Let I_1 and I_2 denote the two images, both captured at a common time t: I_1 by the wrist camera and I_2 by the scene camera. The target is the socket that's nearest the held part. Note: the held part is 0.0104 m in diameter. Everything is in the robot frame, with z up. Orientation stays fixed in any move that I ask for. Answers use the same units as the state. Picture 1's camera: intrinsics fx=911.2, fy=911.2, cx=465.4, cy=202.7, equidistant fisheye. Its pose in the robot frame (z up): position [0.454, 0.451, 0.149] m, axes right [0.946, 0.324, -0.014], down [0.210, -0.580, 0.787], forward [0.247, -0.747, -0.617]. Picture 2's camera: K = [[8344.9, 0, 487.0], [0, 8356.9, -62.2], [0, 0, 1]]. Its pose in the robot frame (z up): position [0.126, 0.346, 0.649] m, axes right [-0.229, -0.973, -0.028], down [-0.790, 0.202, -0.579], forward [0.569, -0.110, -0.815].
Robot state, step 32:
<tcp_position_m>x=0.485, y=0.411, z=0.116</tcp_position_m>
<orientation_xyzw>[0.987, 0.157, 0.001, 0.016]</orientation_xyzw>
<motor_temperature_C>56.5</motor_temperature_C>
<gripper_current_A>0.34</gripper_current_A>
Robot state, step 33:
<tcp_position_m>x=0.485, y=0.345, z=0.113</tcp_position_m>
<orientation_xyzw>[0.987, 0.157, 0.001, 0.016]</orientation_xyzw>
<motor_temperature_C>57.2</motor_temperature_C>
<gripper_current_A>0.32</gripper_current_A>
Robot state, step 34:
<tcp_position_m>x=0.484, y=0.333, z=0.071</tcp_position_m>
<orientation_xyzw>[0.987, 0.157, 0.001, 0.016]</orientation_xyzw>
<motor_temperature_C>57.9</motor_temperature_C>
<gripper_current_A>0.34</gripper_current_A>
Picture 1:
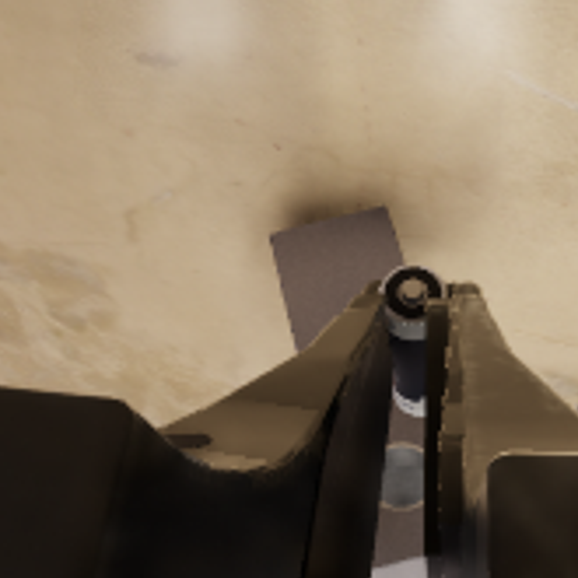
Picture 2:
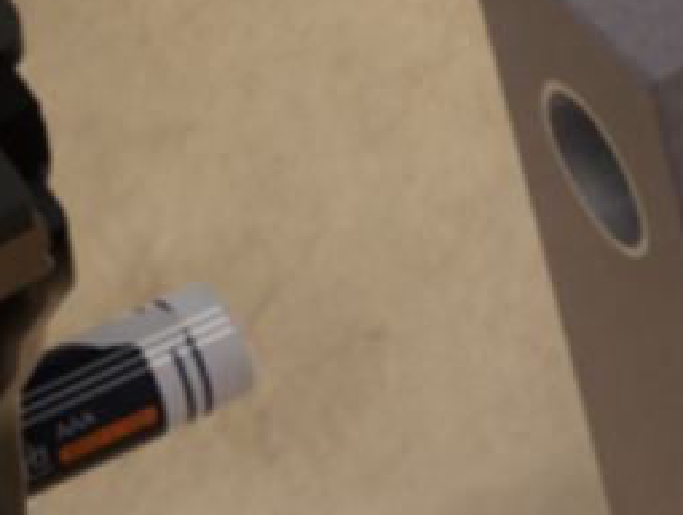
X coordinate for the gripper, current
0.484
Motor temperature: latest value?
57.9 C
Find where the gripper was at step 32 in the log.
x=0.485, y=0.411, z=0.116
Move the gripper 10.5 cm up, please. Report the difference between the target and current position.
x=0.000, y=0.000, z=0.105
